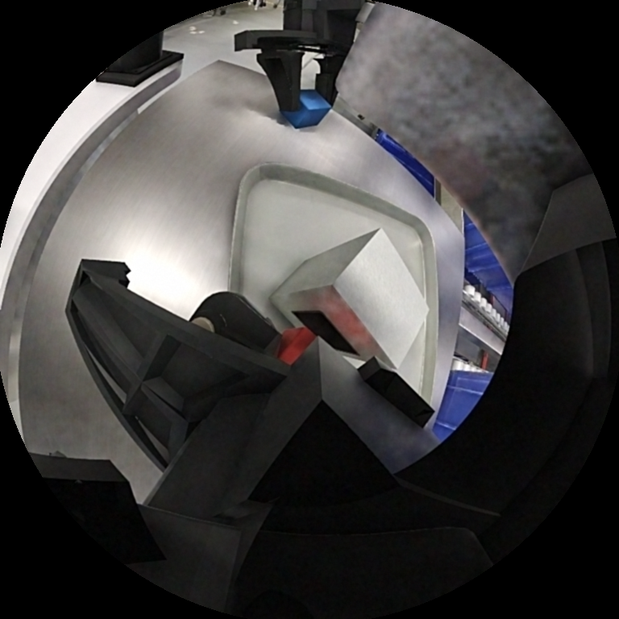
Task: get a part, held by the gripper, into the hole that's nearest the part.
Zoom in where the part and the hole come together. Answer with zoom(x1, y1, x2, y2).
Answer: zoom(270, 260, 390, 380)
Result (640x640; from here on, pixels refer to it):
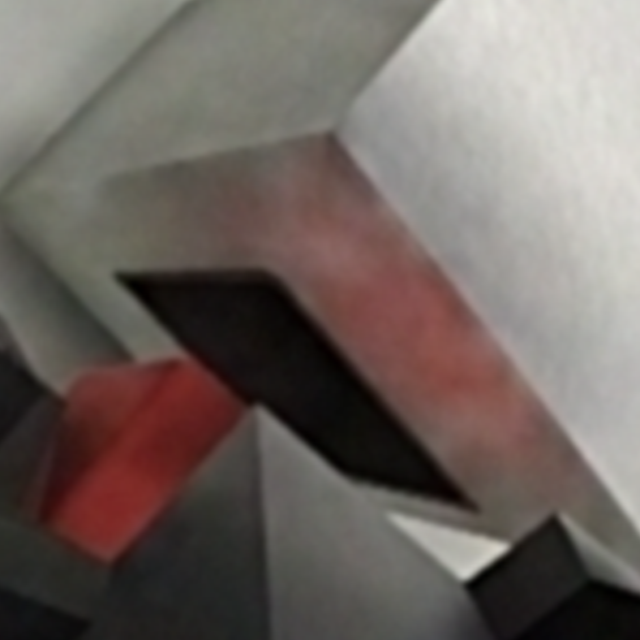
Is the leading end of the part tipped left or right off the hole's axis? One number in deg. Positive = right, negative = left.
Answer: -1
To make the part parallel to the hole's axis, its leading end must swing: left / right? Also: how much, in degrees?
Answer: right, 1°
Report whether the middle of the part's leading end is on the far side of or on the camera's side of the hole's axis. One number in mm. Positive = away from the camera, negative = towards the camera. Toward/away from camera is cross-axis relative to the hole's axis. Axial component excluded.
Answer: -3.7
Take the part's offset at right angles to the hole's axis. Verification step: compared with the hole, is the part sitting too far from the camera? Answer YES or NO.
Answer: NO
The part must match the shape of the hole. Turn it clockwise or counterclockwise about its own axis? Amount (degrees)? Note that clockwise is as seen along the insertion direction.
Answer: clockwise, 9°
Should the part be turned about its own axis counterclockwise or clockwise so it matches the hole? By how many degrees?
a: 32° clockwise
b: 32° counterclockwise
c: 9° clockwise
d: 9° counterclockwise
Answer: c
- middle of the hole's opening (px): [284, 386]
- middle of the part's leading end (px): [242, 460]
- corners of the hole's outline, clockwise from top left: [121, 280], [273, 281], [468, 504], [292, 461]
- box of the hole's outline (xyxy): [121, 280, 468, 504]
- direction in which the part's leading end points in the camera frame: [0.60, -0.72, 0.34]
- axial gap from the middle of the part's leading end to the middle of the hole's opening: 11.3 mm
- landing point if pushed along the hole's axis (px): [300, 387]
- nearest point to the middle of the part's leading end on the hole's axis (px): [227, 457]
